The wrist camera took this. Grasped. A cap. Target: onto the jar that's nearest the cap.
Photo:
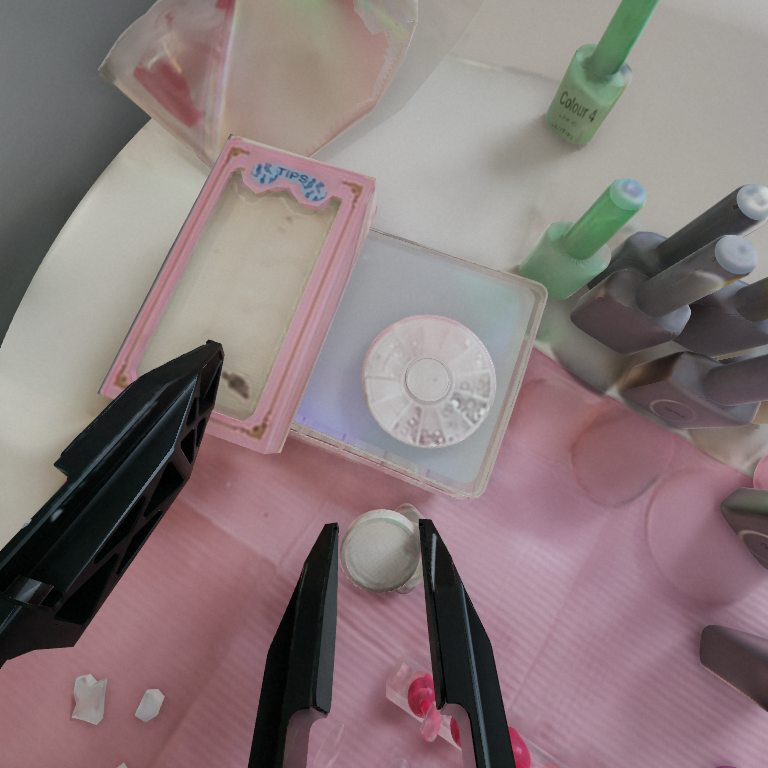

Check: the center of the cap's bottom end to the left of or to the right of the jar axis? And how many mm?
Left, 10.3 mm
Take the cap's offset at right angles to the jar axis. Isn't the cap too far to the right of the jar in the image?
No
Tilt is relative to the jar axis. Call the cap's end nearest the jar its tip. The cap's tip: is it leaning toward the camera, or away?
toward
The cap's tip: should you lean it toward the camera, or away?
away
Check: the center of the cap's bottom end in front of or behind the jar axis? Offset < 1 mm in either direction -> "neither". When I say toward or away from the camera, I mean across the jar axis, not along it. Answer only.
In front
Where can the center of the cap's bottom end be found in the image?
(380, 546)
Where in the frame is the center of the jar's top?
(405, 552)
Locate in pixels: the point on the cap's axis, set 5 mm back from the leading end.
(380, 553)
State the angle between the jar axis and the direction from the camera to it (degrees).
17°
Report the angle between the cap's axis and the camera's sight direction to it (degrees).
26°
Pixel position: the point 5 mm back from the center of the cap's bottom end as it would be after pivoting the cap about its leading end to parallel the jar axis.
(380, 550)
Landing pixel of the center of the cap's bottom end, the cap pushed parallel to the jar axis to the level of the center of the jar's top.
(381, 534)
